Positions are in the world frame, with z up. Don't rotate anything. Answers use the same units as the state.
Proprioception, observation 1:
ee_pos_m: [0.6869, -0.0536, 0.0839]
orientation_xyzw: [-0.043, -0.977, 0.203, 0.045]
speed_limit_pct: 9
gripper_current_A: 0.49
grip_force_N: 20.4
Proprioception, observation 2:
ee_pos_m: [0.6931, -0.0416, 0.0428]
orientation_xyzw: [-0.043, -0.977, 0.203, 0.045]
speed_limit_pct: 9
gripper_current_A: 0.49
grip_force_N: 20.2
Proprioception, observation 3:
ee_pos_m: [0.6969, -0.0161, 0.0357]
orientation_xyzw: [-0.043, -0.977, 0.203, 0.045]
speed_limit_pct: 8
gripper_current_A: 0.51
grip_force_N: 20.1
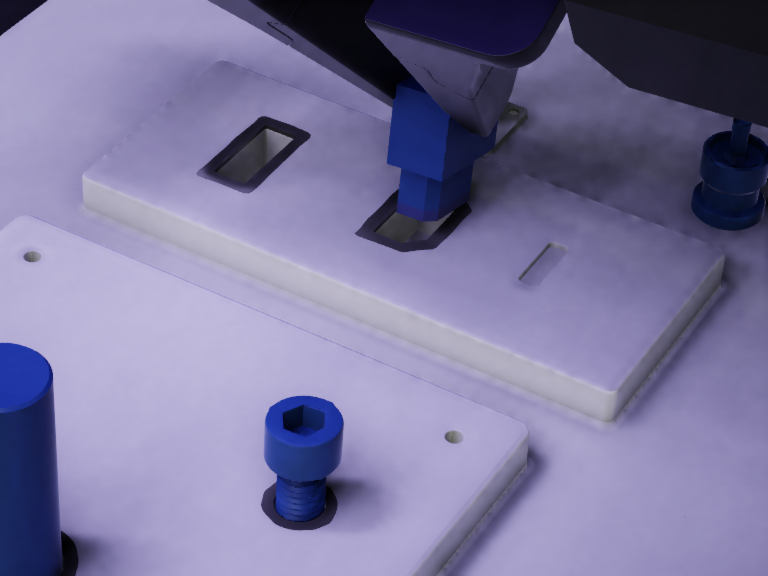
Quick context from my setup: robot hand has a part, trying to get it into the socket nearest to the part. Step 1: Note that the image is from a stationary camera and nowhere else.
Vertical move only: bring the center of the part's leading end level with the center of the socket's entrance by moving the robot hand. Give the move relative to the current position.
[0.0000, 0.0000, -0.0029]
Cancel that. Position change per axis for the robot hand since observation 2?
[0.0038, 0.0255, -0.0071]
